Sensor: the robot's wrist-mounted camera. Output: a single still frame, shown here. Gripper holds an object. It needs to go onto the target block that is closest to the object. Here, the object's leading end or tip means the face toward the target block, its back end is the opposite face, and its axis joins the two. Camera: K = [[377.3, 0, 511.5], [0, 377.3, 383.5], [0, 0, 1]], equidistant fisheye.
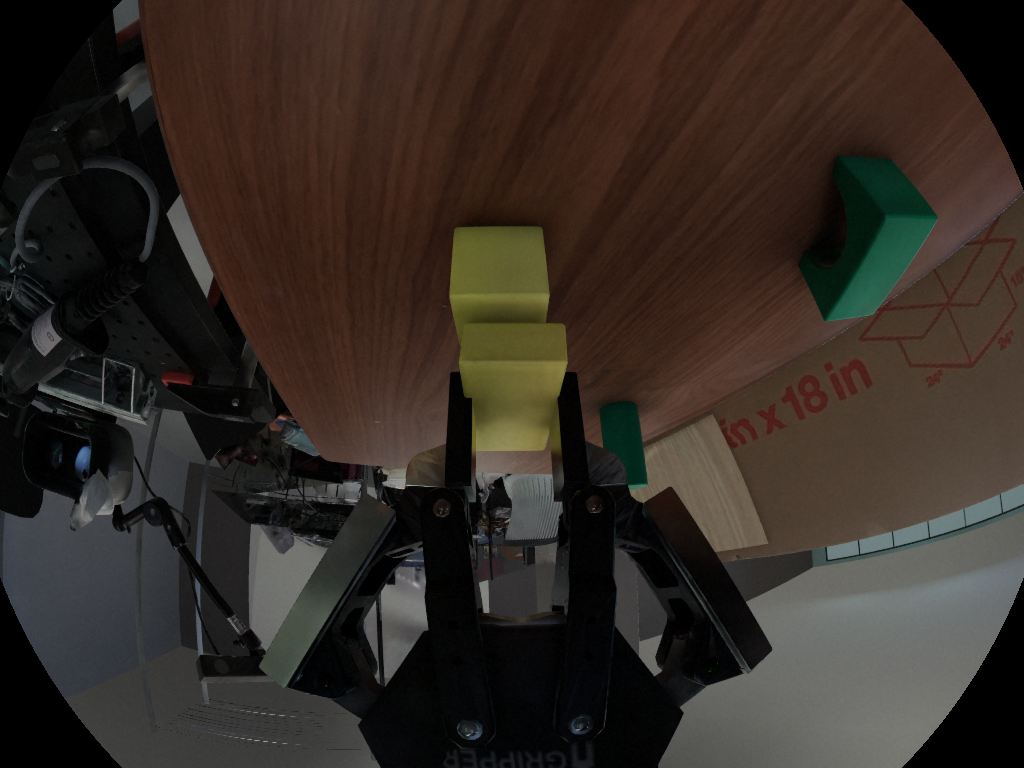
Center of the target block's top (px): (500, 325)
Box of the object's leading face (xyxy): [463, 321, 565, 419]
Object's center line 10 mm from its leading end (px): (512, 404)
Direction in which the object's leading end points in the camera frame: [-0.02, -0.85, 0.53]
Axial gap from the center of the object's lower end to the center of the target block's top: 9 mm
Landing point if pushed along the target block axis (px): (511, 356)
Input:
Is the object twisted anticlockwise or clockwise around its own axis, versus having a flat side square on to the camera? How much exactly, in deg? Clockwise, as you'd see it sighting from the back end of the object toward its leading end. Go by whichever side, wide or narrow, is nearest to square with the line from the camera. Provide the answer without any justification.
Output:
2° clockwise
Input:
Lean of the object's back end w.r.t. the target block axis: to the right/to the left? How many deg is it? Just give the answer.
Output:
1° left
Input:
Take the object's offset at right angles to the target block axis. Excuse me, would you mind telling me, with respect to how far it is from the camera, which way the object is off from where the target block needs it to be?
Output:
Too far from the camera
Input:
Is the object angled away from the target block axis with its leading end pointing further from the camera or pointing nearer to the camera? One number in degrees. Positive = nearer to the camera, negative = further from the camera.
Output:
-8
